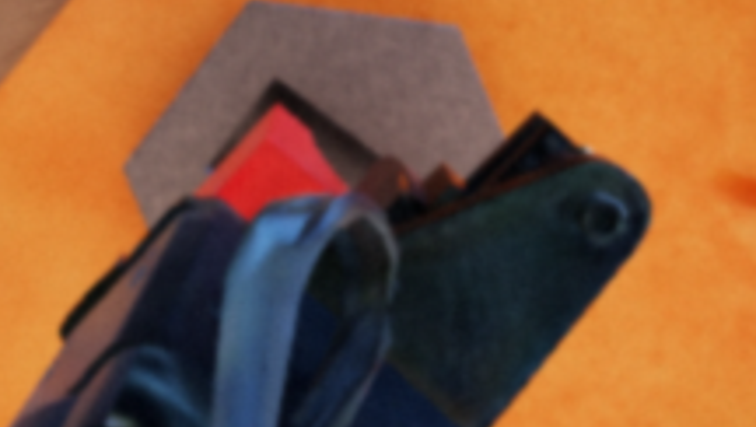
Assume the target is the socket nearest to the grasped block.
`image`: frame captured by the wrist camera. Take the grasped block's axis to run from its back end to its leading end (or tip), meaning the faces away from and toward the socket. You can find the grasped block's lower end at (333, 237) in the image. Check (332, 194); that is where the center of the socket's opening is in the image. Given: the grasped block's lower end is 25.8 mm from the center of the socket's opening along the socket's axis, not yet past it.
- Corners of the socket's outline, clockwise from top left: (275, 76), (459, 217), (389, 311), (203, 170)
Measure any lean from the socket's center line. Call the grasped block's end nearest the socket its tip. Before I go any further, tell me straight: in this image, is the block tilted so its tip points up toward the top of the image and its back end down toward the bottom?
Yes
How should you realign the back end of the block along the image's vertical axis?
Tilt it up
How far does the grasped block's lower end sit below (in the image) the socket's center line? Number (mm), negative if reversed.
4
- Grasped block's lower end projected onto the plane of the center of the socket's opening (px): (317, 211)
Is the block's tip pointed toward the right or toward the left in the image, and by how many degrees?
Toward the right, 8°
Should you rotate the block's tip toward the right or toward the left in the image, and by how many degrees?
Toward the left, 8°
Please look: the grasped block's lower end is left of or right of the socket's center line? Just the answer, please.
Left
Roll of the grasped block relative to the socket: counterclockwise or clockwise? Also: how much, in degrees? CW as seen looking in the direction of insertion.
Clockwise, 4°
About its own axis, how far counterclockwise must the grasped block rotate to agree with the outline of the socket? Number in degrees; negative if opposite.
4
